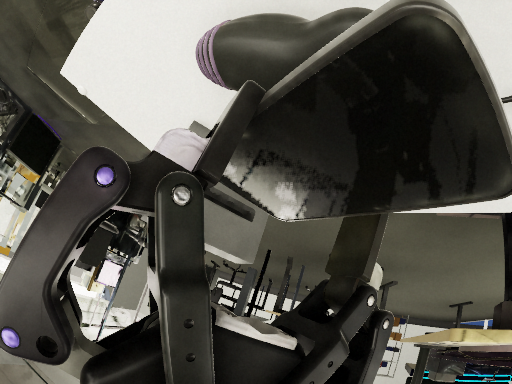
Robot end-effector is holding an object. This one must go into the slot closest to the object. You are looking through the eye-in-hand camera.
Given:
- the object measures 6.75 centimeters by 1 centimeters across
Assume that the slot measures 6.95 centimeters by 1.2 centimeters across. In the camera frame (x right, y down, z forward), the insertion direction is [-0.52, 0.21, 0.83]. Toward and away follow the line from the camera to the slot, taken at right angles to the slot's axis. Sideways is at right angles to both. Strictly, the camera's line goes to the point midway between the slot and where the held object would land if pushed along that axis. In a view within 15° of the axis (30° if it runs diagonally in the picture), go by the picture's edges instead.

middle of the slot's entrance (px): (220,198)
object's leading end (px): (242,188)
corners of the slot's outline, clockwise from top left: (187,172), (256,210), (252,222), (180,185)
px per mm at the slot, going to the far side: 1.1
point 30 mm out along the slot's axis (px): (237,190)
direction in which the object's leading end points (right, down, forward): [-0.48, 0.13, 0.87]
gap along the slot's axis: 60.9 mm
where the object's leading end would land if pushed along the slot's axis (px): (205,205)
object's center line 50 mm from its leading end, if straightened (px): (296,163)
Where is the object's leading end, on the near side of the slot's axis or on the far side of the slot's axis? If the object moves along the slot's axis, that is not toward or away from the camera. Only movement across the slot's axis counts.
near side
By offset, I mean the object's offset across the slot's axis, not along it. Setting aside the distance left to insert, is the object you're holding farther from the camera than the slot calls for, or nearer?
Nearer
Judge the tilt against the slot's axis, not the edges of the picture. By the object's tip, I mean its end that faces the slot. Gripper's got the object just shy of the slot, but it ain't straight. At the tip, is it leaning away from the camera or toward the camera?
Away
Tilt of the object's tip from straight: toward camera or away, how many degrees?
Away, 5°
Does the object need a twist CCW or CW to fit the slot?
It needs a 4° twist CCW.
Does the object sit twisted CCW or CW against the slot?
It sits twisted 4° CW.
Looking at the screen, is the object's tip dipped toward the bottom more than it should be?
No
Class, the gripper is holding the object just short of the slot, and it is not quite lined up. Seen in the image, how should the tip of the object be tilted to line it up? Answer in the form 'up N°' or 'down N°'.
down 3°
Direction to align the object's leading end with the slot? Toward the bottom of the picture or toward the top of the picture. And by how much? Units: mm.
up, 0.1 mm
